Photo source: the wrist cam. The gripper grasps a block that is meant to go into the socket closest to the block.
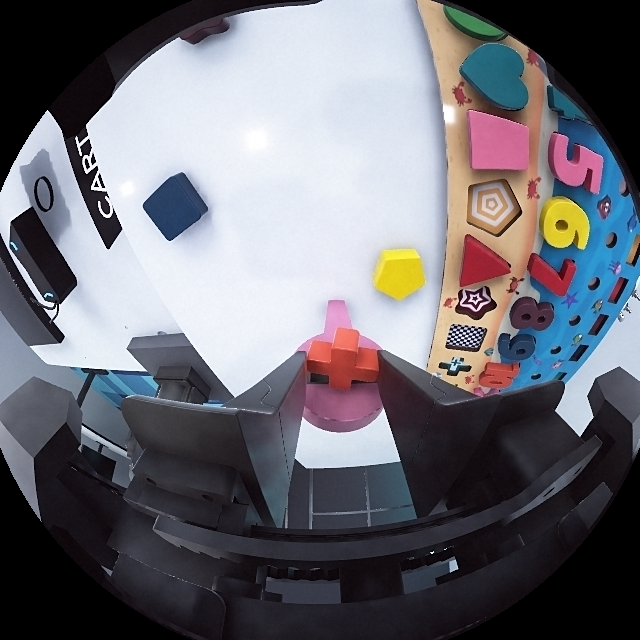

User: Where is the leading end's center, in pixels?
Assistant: (340, 379)
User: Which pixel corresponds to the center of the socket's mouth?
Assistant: (342, 370)
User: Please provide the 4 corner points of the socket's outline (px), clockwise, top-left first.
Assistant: (309, 359), (371, 358), (375, 380), (309, 382)
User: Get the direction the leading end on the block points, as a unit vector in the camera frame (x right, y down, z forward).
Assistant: [-0.01, 0.71, 0.70]
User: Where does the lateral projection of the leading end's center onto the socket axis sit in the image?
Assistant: (342, 365)
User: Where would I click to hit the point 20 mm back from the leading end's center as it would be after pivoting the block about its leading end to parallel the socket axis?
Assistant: (343, 356)
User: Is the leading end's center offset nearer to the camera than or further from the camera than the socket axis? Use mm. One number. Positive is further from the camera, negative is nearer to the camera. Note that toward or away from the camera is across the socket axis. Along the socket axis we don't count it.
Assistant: -9
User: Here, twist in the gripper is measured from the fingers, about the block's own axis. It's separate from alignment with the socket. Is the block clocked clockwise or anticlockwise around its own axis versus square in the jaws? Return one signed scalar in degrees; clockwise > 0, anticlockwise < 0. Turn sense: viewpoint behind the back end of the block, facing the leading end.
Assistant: 12
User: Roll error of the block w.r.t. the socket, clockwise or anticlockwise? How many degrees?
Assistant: 12 deg clockwise
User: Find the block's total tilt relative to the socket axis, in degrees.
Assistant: 0
